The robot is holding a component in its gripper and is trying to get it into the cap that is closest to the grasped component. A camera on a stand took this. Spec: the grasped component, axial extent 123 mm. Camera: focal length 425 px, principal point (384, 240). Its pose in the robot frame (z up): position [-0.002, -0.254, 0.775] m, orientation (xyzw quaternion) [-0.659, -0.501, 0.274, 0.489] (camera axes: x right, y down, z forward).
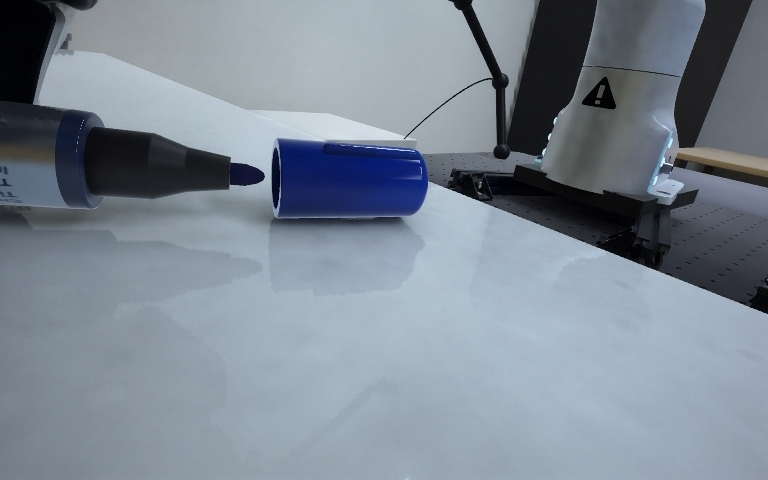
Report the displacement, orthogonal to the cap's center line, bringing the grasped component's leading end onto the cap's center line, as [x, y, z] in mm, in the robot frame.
[-3.6, 0.0, -1.3]
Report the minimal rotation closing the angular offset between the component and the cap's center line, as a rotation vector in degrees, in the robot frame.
[2, 0, 5]
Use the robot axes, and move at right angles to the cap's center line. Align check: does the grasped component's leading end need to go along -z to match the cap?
yes
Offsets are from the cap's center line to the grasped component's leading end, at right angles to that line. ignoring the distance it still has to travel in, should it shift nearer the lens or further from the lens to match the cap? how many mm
further from the lens, 3.8 mm
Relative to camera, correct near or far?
Far
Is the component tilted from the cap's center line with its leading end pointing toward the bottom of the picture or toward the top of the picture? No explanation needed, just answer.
down
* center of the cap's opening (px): (275, 178)
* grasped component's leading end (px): (265, 176)
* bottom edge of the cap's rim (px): (275, 209)
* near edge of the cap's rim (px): (280, 178)
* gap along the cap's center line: 2.7 mm
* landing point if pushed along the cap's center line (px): (278, 177)
